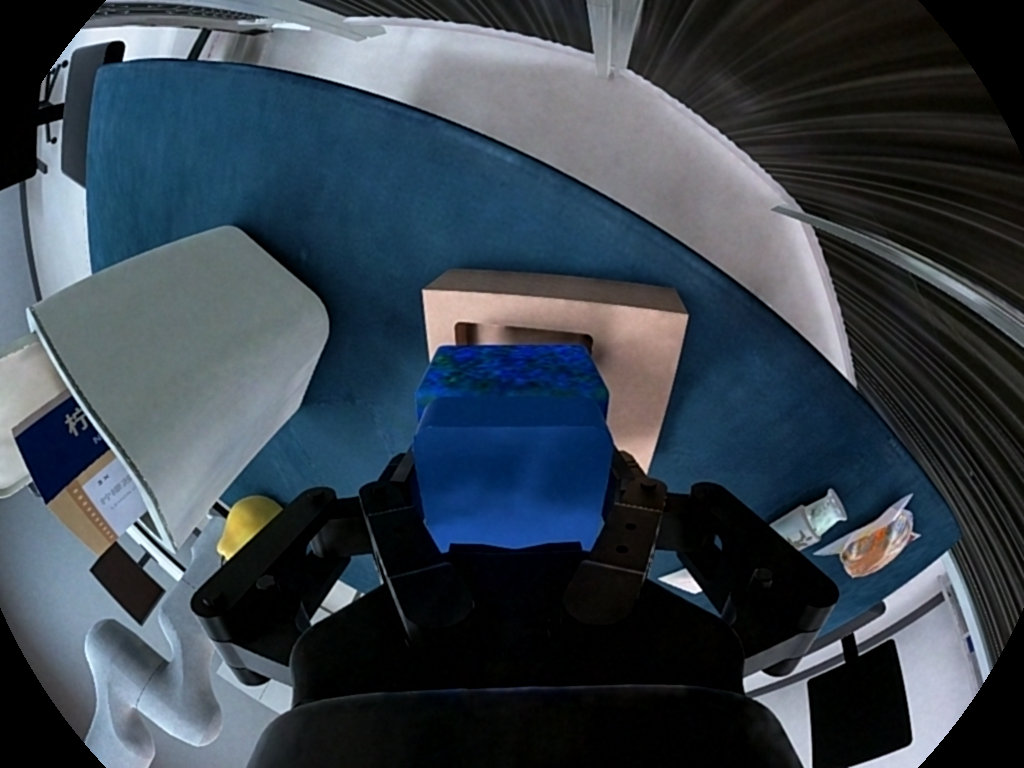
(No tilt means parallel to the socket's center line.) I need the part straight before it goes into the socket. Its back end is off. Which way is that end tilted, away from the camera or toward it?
Toward the camera.
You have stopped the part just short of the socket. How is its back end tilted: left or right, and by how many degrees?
Right, 10.4°
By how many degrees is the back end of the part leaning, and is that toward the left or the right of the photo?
10.4°, toward the right.
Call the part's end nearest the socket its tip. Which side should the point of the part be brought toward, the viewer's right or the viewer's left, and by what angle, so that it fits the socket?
The viewer's right, 10.4°
